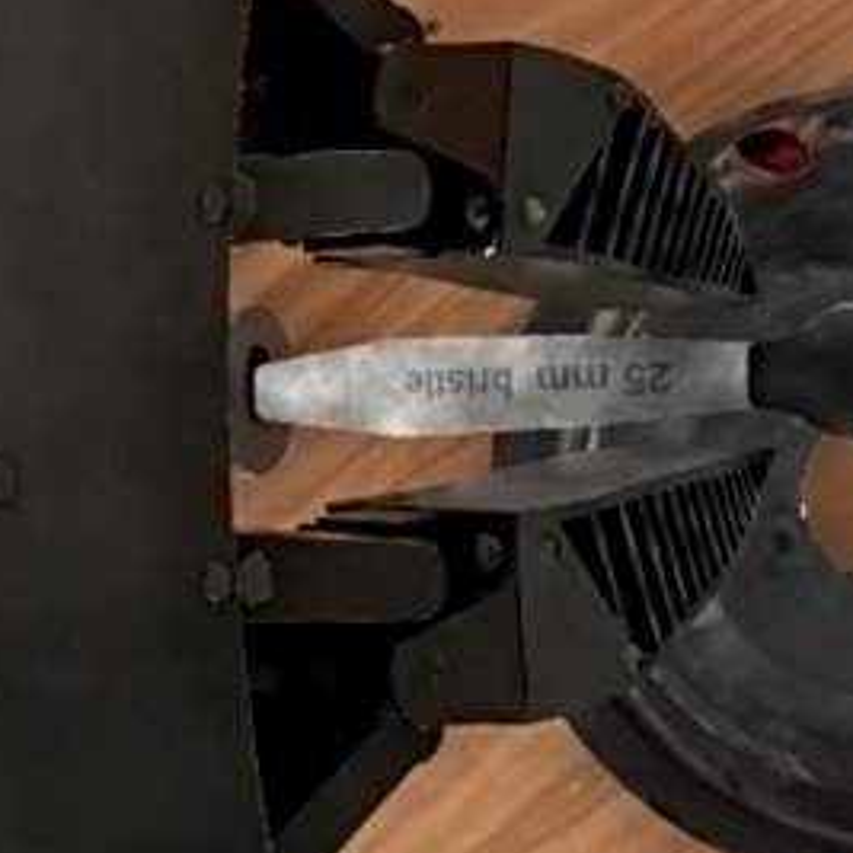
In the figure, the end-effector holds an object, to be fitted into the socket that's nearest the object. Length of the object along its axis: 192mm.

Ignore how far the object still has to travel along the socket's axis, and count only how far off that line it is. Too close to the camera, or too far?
Too close.
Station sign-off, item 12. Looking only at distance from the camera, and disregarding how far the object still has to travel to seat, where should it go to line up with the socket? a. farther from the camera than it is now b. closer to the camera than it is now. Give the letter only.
a
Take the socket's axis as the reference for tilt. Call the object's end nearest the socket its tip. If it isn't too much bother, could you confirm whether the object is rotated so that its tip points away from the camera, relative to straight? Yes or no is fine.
Yes
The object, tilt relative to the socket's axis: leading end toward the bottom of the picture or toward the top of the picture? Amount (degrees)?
1° down
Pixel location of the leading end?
(266, 391)
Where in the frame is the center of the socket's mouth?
(258, 389)
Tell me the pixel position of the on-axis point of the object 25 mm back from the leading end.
(374, 388)
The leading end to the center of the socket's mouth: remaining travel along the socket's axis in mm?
5.7 mm
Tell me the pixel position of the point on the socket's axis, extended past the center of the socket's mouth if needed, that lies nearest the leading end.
(284, 389)
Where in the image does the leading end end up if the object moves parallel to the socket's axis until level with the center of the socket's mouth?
(240, 392)
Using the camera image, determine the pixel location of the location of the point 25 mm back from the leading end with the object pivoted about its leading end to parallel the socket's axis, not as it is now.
(391, 389)
